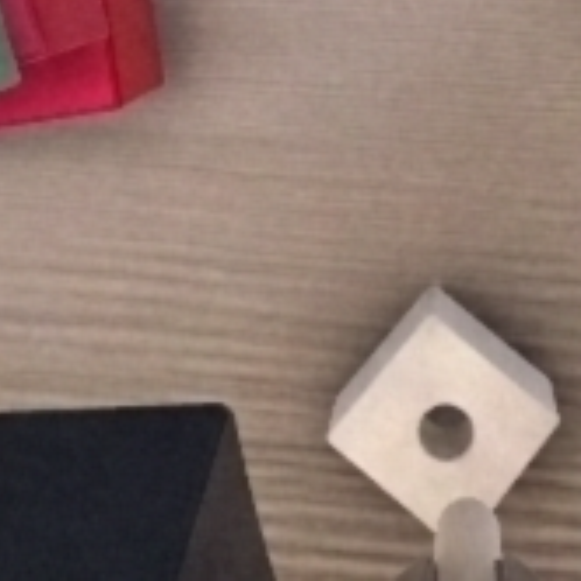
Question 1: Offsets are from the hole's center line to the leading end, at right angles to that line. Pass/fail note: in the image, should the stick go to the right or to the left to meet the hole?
To the left

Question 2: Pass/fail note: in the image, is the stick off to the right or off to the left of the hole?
Off to the right

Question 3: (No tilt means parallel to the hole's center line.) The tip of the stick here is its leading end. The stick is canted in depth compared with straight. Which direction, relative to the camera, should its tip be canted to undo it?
Toward the camera
